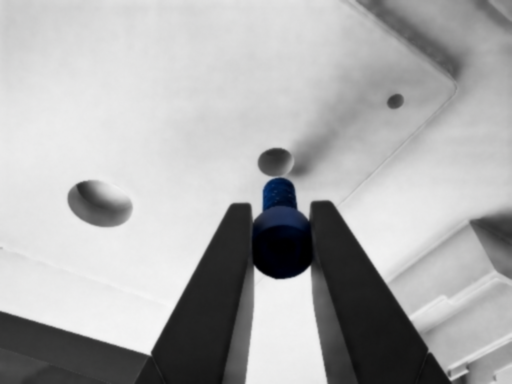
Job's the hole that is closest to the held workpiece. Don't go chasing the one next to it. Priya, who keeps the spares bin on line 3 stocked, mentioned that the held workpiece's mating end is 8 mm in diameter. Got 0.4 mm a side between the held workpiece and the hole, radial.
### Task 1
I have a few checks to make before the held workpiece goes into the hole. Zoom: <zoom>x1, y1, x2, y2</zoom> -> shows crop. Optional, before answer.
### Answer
<zoom>150, 90, 370, 310</zoom>
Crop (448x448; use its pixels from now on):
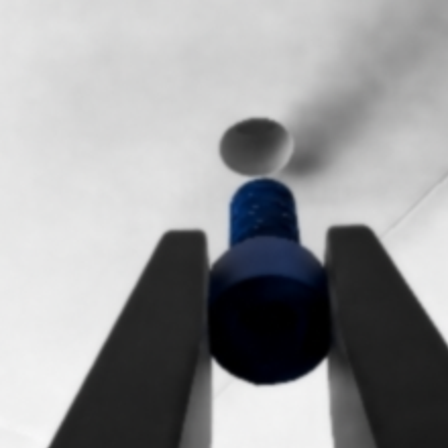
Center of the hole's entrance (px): [256, 148]
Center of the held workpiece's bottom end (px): [262, 206]
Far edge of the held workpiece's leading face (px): [264, 235]
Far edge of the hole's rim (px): [258, 176]
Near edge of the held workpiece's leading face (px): [260, 175]
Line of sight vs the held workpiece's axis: 25.2 degrees
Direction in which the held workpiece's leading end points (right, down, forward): [0.03, -0.43, 0.90]
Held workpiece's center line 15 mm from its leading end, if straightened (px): [269, 294]
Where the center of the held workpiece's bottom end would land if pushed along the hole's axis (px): [260, 179]

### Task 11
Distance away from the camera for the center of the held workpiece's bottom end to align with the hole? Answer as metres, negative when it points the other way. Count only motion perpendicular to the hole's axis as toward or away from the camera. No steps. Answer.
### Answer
-0.0049

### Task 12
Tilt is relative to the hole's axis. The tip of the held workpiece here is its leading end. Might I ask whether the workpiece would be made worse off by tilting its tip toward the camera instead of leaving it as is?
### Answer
No
